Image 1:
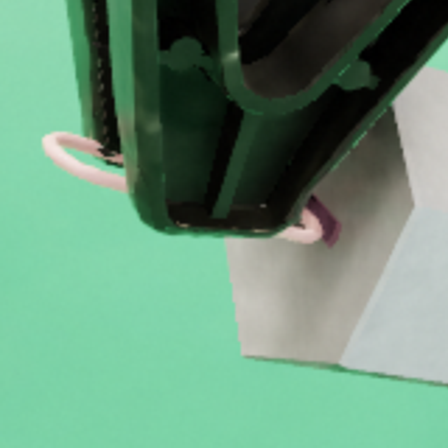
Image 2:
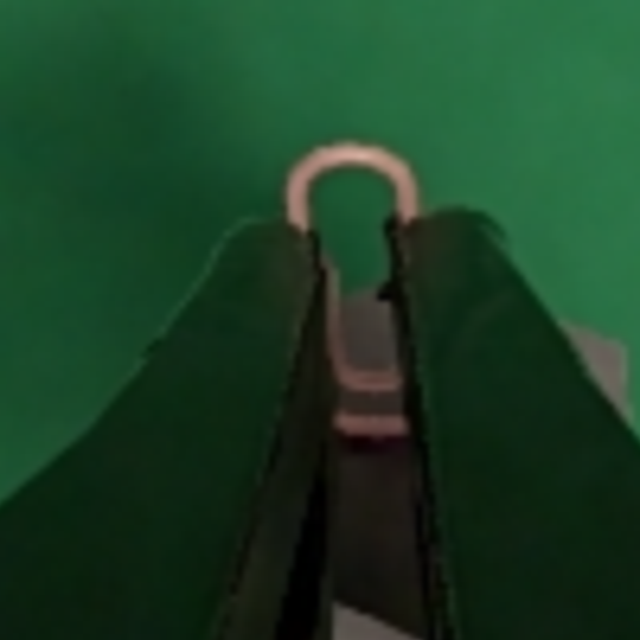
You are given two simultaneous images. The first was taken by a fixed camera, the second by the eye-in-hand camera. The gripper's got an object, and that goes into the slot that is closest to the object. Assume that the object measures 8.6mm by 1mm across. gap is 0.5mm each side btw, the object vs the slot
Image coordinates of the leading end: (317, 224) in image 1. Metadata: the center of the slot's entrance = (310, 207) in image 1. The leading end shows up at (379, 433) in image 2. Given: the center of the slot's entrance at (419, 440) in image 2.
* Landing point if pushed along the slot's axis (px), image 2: (379, 436)
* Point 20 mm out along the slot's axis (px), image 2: (410, 230)
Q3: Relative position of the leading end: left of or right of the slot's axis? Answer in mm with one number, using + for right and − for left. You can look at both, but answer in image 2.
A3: -2.6
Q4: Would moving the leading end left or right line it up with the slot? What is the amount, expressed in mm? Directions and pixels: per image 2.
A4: Right, 2.6 mm
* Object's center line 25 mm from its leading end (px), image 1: (78, 154)
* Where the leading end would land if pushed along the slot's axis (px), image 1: (321, 225)
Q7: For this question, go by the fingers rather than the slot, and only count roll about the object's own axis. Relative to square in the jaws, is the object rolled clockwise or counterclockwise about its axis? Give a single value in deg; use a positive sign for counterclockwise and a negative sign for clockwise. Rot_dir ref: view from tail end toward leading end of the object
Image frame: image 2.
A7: 0
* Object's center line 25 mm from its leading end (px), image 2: (362, 185)
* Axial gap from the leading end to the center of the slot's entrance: 0.4 mm
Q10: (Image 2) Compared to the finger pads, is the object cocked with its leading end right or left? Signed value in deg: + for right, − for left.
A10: 0
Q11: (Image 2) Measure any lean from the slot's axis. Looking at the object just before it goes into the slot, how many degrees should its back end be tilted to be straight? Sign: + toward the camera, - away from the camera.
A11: -4°
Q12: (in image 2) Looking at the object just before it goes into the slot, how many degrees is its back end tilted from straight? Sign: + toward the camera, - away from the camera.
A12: +4°
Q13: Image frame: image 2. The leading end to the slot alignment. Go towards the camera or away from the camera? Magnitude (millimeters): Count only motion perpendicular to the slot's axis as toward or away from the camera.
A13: Towards, 0.5 mm
